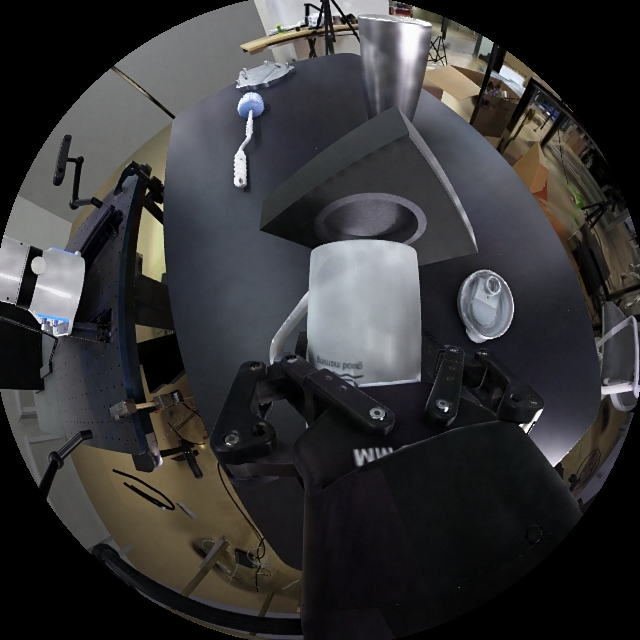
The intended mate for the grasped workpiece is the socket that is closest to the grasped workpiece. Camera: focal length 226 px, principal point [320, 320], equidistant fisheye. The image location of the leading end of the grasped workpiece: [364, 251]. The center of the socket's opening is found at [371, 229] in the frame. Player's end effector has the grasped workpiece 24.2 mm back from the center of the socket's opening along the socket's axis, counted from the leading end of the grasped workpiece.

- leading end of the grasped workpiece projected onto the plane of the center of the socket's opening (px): [361, 221]
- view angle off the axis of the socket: 59 degrees
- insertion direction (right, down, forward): [0.00, -0.99, 0.14]
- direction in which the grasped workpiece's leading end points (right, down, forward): [-0.02, -0.99, -0.12]
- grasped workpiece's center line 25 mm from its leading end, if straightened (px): [366, 286]
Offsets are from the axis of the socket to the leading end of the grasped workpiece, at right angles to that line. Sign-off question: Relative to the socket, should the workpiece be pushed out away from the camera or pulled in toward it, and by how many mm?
Out away from the camera, 12 mm
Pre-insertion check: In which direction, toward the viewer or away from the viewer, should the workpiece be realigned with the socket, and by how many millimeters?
Away from the viewer, 12 mm
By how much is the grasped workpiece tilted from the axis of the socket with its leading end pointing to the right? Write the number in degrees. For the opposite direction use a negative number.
+2
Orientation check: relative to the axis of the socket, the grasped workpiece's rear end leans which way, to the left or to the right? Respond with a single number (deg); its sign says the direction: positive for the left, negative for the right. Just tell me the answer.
+2
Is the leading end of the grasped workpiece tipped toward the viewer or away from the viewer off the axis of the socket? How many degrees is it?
14 degrees toward
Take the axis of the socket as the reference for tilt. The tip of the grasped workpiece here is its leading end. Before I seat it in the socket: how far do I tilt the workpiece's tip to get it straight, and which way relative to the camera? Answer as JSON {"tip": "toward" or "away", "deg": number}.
{"tip": "away", "deg": 14}
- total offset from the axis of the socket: 14 mm
